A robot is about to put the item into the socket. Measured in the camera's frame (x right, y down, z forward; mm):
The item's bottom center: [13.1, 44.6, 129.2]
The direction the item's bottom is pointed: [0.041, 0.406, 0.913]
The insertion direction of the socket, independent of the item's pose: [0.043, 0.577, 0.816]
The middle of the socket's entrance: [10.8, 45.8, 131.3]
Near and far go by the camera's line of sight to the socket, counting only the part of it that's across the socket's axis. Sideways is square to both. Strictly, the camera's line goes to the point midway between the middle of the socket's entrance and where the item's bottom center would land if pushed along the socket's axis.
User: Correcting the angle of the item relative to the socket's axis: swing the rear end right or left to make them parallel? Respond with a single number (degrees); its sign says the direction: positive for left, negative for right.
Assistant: 2
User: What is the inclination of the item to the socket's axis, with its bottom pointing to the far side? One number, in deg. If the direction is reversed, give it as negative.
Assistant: 11
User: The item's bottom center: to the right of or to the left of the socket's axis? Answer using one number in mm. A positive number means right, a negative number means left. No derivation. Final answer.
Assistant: 2.4
